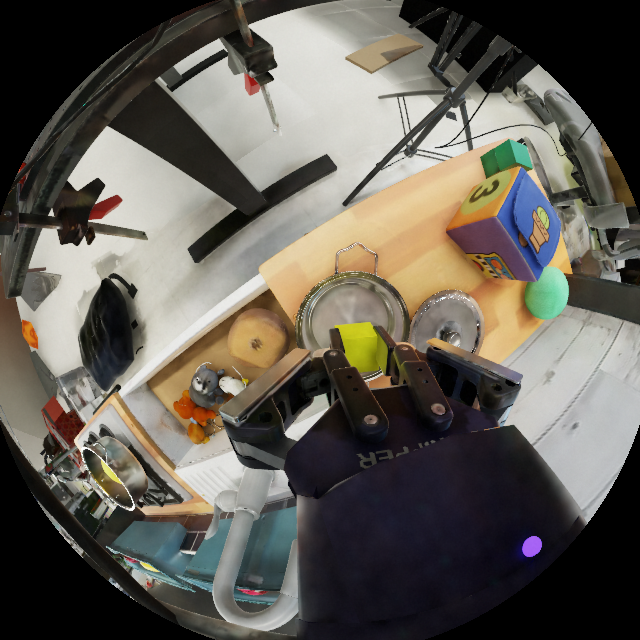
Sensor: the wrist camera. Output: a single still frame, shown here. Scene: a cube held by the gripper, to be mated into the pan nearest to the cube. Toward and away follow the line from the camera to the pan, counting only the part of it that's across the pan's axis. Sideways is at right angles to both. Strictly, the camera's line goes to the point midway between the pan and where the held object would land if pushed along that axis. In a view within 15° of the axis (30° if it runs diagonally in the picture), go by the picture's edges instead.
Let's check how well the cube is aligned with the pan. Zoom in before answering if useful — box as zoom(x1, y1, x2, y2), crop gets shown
zoom(200, 200, 430, 430)
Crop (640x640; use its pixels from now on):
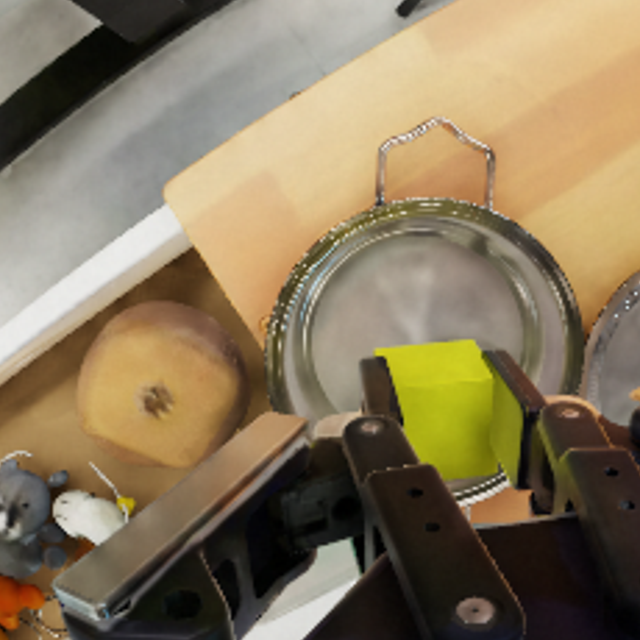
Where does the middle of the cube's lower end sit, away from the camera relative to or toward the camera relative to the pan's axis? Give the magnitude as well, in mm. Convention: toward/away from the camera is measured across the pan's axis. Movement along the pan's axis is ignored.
away, 4 mm
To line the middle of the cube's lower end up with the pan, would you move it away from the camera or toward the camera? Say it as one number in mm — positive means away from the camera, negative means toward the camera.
-4
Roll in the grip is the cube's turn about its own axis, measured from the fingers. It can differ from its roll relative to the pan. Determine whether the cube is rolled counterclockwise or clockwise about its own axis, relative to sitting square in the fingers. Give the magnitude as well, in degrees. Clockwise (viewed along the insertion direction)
counterclockwise, 2°
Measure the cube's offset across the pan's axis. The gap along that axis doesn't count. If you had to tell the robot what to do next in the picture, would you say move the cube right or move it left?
I'd say move it right.
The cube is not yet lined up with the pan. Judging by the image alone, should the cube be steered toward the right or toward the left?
Toward the right
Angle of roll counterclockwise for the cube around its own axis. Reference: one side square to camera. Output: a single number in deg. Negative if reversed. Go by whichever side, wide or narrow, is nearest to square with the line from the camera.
-17
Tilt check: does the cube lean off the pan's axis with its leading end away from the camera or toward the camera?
toward
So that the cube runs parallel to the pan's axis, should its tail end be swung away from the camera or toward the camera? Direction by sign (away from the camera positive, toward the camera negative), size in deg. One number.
-10
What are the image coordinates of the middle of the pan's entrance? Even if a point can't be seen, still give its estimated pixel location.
(429, 364)
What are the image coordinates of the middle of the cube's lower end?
(426, 389)
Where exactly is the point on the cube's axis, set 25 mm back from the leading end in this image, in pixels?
(442, 431)
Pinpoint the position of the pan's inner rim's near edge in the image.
(357, 220)
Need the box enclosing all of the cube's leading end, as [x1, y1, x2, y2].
[373, 338, 475, 437]
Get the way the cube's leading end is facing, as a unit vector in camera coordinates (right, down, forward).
[-0.04, -0.36, 0.93]
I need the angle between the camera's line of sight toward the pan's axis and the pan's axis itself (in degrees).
16°
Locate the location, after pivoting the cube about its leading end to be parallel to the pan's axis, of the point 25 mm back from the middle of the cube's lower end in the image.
(437, 416)
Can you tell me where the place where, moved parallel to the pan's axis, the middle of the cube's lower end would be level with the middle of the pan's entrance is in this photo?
(422, 380)
